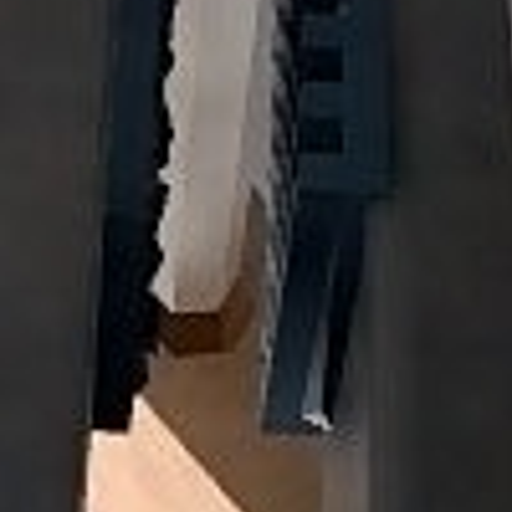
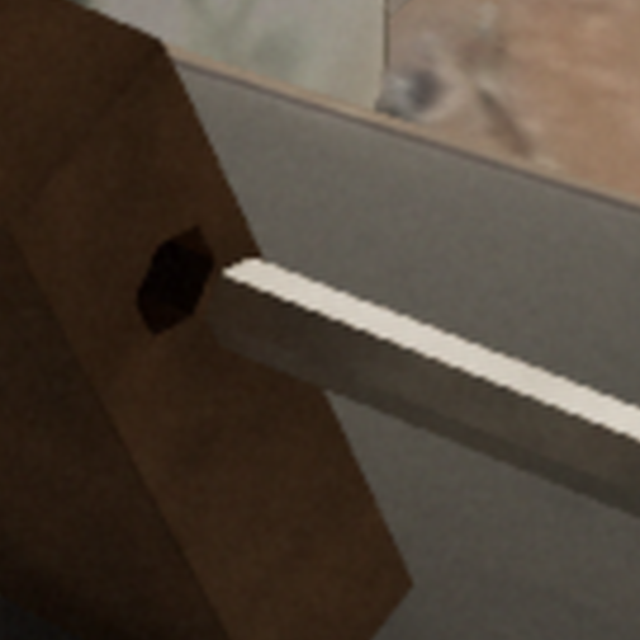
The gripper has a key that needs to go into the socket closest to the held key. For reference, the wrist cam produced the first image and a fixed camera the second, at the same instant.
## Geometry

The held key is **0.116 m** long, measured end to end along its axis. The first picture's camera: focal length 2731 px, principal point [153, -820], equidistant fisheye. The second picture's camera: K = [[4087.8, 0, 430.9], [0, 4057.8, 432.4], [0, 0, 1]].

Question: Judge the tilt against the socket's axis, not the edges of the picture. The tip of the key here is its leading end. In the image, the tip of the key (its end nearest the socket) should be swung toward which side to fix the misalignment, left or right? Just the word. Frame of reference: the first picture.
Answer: right
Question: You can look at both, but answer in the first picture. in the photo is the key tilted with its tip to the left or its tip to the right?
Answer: left
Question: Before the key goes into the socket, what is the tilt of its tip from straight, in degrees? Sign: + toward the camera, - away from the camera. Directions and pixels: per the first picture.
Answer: -4°
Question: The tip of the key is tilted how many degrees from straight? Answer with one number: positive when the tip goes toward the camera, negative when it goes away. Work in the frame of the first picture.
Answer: -4°
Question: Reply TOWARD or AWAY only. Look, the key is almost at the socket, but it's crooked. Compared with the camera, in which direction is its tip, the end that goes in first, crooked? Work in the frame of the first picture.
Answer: AWAY
